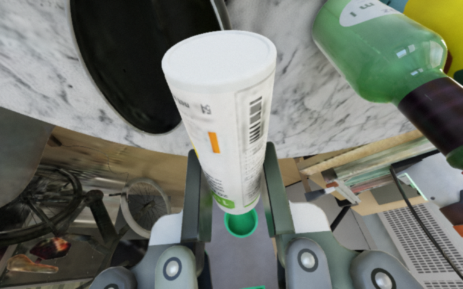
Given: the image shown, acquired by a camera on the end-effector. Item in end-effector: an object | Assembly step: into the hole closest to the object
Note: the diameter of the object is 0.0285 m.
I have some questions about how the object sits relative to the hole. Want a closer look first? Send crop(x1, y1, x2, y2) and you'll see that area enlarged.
crop(110, 20, 360, 270)
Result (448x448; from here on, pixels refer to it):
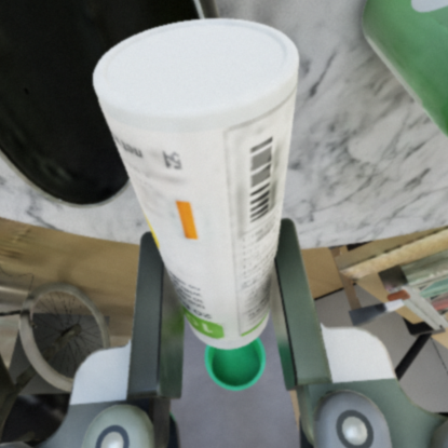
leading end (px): (227, 306)
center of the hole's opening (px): (234, 355)
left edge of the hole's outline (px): (208, 356)
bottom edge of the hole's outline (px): (235, 386)
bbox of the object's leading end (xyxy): [186, 270, 269, 349]
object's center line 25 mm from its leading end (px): (222, 269)
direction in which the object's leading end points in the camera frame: [0.08, 0.62, 0.78]
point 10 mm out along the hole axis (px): (234, 351)
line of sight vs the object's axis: 24°
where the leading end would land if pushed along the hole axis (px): (234, 356)
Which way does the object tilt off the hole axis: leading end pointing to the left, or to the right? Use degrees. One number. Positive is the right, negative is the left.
0
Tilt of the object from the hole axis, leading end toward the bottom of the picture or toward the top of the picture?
down
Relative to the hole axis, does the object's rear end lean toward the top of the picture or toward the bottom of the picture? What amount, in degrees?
4° up
